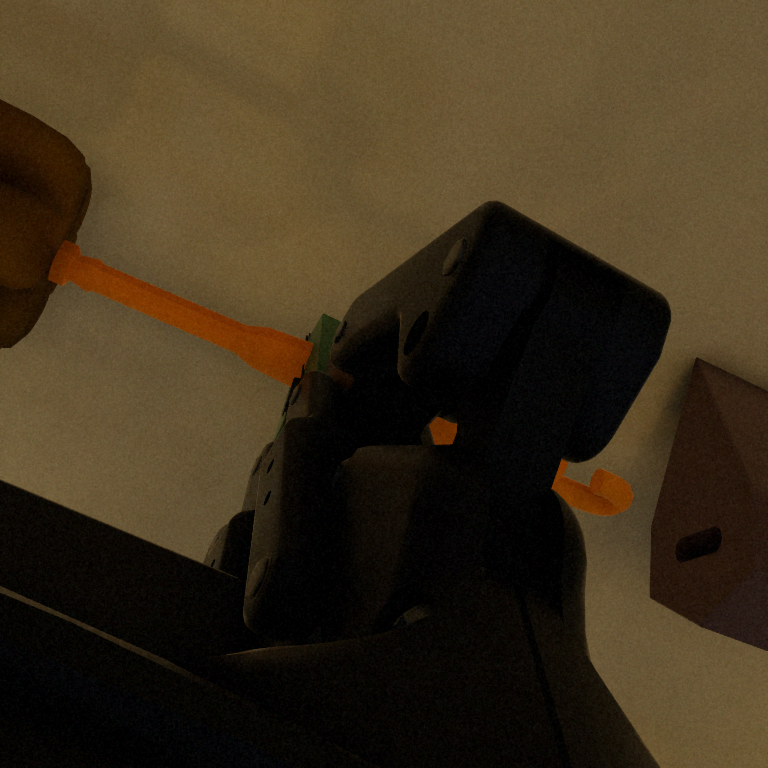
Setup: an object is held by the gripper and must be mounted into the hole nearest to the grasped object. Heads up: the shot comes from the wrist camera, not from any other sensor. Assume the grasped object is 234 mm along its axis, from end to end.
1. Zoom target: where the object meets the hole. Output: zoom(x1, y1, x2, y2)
zoom(480, 360, 760, 640)
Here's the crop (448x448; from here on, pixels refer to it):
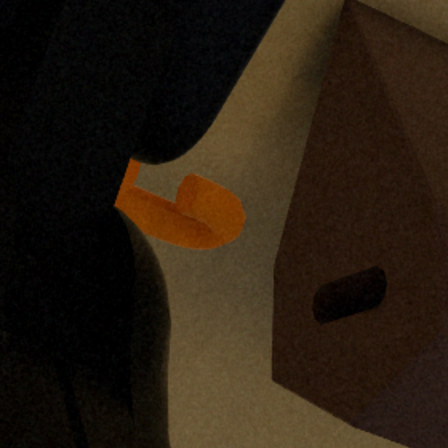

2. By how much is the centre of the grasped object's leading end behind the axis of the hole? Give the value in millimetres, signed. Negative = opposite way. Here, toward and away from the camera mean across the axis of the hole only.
-2

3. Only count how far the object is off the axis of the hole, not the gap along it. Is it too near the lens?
Yes

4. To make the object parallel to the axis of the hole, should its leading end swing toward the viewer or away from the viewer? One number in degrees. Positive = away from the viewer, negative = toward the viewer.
-1

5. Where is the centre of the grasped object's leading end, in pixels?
(232, 232)

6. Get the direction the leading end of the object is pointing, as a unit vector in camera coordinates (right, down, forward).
[0.88, 0.39, 0.27]

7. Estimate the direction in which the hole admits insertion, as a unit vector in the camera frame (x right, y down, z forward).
[0.89, 0.37, 0.26]

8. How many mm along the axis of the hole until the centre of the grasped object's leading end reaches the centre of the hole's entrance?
27 mm

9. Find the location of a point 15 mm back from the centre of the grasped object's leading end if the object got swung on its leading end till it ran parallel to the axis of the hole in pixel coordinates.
(158, 202)

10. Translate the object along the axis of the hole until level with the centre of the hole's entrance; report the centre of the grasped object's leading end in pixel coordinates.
(359, 283)

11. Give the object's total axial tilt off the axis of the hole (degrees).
2 degrees
